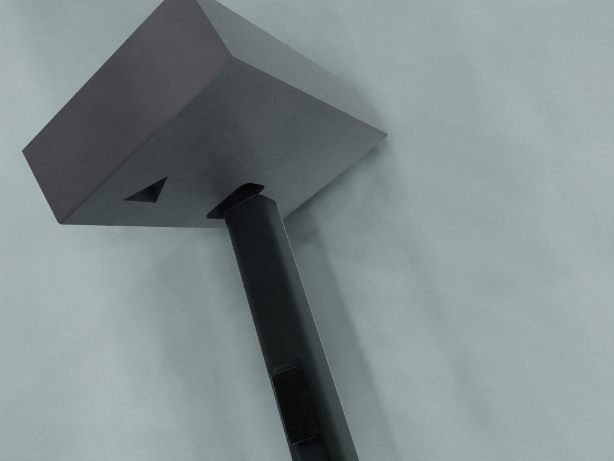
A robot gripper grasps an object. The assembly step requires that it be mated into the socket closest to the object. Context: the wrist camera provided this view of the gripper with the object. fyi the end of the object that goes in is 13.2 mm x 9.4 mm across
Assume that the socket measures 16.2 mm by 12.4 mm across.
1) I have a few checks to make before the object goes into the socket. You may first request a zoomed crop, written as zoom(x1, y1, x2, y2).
zoom(110, 150, 400, 440)
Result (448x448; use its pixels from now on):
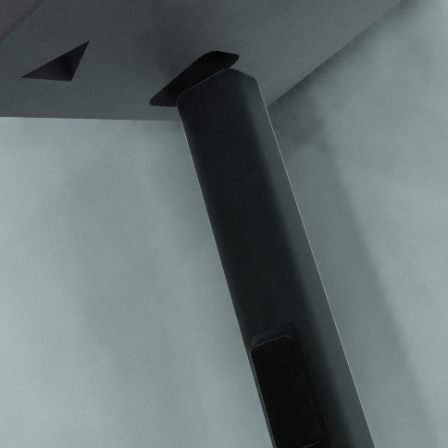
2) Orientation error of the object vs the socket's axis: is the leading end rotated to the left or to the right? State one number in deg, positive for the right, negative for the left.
13
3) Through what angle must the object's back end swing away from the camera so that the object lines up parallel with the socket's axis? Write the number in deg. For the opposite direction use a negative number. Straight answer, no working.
6
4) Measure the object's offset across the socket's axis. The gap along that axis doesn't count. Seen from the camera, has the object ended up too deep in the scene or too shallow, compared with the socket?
Too shallow
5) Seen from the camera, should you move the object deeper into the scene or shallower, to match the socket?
Deeper
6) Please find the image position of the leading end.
(214, 83)
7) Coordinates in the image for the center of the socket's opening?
(194, 79)
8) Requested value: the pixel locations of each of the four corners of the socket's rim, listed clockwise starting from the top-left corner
(142, 105), (208, 49), (244, 55), (181, 107)
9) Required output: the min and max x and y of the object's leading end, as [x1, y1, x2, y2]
[174, 63, 253, 103]
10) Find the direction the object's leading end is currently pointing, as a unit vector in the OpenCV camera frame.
[-0.30, -0.88, 0.36]
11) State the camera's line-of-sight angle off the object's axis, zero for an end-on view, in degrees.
65 deg
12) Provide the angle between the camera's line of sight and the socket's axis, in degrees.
70 deg
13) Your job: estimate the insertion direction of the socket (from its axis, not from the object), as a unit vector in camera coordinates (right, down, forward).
[-0.51, -0.82, 0.25]
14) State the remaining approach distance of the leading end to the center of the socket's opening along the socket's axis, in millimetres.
4 mm
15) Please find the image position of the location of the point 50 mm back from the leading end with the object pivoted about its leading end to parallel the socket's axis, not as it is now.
(368, 338)
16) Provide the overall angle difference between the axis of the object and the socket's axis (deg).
15 deg
